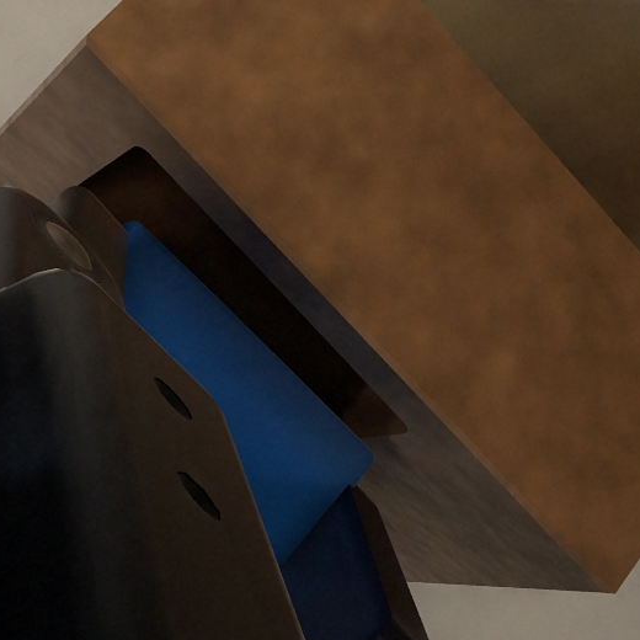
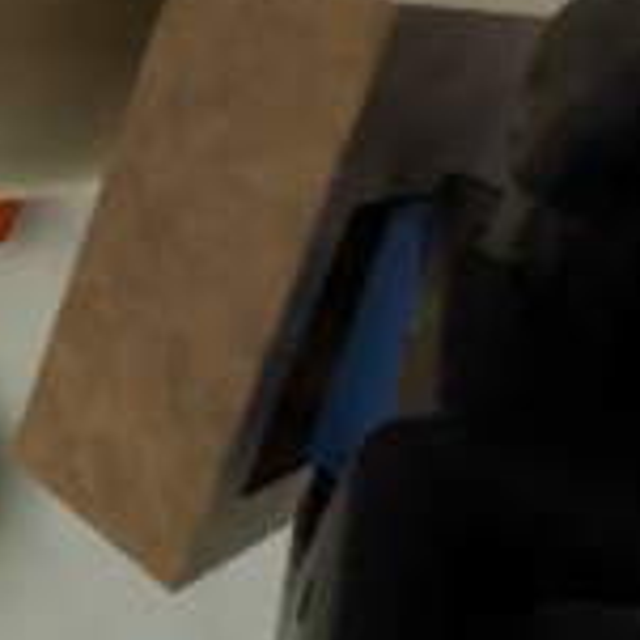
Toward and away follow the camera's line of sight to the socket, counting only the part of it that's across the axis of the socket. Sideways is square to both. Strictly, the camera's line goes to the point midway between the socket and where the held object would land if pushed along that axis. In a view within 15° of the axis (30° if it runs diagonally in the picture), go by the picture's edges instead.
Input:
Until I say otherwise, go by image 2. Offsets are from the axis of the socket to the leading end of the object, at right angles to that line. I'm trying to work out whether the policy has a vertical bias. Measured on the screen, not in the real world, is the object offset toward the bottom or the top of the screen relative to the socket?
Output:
Top

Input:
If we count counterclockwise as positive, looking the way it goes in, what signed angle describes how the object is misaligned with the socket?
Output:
4°

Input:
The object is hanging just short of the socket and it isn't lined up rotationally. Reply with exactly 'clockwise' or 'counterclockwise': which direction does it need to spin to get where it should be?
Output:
clockwise

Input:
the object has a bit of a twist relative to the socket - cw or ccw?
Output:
ccw

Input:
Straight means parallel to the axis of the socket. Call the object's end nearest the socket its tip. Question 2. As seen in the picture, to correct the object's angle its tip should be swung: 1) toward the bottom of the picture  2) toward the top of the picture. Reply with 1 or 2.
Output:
1

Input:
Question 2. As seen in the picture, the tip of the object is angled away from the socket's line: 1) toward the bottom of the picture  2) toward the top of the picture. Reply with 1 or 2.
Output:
2

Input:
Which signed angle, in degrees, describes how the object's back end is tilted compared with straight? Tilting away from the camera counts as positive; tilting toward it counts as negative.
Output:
-3°

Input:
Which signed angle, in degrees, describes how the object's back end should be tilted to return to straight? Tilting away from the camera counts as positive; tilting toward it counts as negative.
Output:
+3°

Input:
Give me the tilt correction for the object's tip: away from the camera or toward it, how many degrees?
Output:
Toward the camera, 3°

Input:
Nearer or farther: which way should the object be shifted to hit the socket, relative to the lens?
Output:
Nearer

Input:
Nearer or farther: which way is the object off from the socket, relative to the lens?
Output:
Farther
